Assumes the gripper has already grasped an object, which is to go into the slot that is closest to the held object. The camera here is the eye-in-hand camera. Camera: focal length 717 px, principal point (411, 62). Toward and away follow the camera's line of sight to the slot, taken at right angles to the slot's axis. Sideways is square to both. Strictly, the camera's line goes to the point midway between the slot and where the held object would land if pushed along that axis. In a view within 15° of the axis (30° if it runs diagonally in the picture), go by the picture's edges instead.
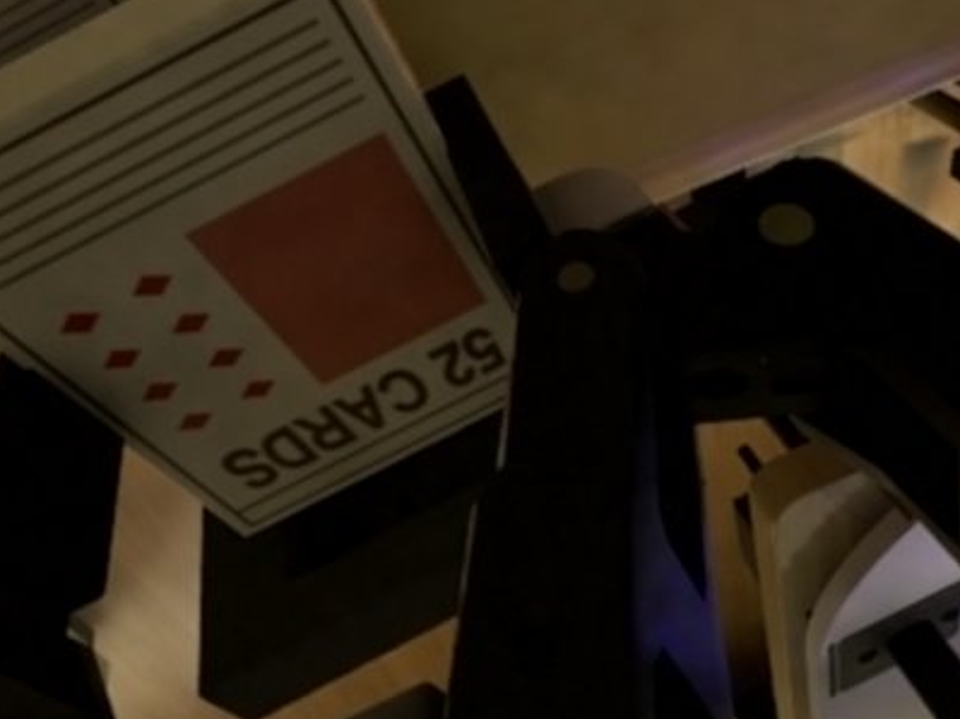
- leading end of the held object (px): (397, 411)
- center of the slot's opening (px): (425, 456)
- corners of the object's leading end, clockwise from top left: (242, 444), (534, 295), (573, 374), (245, 539)
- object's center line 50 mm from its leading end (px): (258, 247)
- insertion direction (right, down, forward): [0.42, 0.75, 0.51]
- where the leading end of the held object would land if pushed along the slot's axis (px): (434, 454)
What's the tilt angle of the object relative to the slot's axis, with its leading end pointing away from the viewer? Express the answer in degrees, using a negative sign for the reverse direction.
1.2
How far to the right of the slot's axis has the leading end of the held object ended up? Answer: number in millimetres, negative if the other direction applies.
1.5
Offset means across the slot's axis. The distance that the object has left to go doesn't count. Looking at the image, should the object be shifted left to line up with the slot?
Yes
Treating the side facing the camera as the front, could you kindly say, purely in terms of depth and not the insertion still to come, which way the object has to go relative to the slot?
Toward the back
